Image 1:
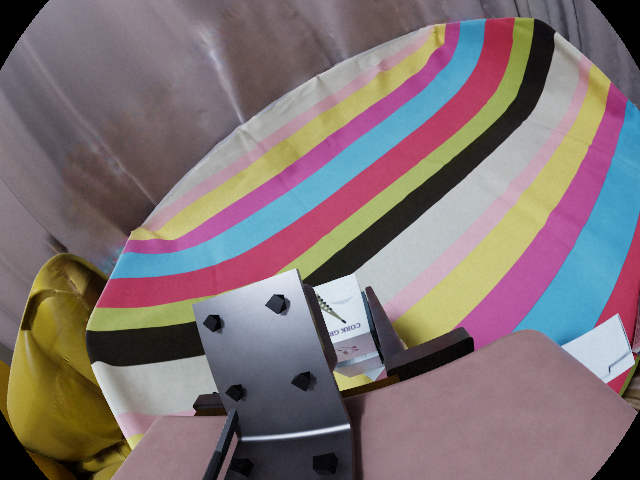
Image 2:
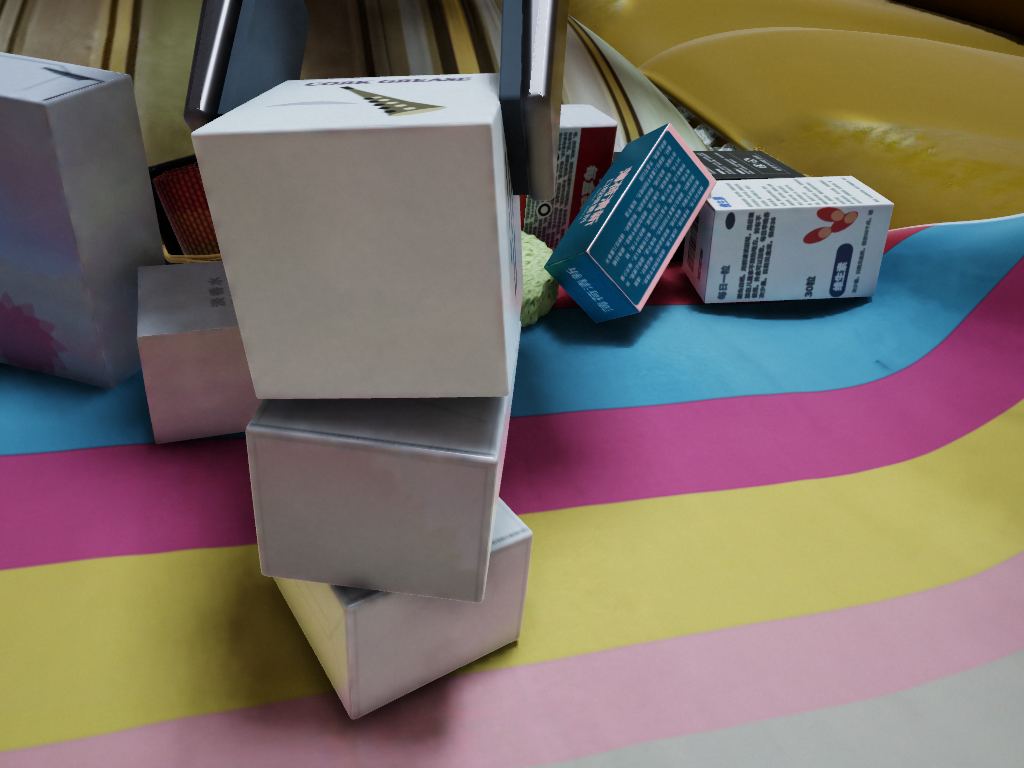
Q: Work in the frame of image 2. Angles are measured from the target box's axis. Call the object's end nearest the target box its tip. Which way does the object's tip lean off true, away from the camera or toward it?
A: Toward

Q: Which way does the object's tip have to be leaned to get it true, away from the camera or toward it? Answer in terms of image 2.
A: Away

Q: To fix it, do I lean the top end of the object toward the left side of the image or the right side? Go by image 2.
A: Right side

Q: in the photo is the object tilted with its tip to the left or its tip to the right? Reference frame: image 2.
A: right
